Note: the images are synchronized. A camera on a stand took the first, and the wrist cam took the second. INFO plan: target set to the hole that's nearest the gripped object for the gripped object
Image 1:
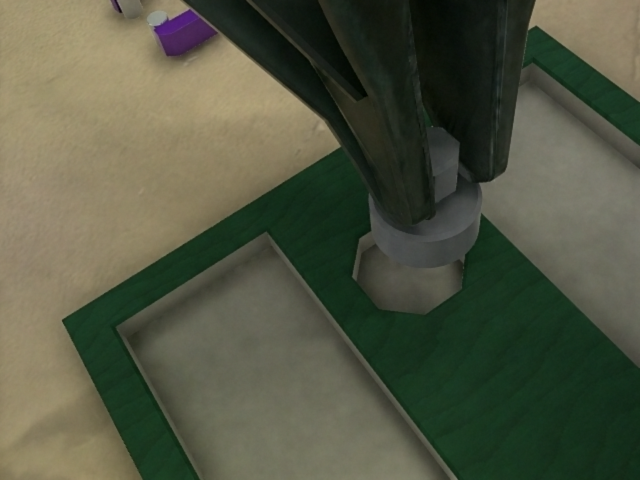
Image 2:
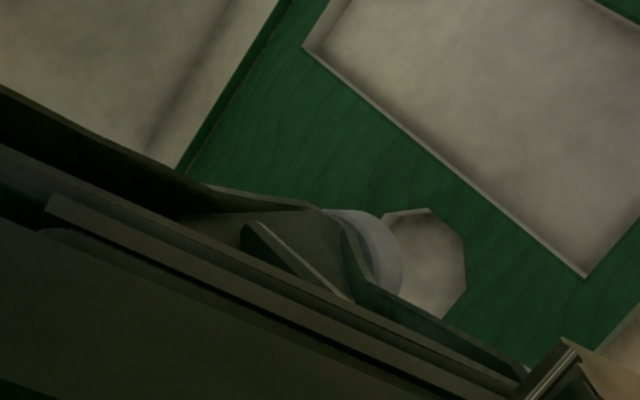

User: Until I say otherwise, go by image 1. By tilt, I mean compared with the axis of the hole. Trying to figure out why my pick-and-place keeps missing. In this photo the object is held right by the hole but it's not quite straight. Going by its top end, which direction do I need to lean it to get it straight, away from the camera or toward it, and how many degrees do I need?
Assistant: Toward the camera, 5°
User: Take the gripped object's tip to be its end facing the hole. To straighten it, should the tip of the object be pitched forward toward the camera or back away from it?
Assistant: The tip should be pitched back away from the camera.
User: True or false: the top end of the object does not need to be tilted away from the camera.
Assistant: True
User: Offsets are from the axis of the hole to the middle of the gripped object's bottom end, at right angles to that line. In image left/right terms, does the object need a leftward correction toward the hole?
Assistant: Yes
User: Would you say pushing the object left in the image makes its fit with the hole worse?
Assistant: No
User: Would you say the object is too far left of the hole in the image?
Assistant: No
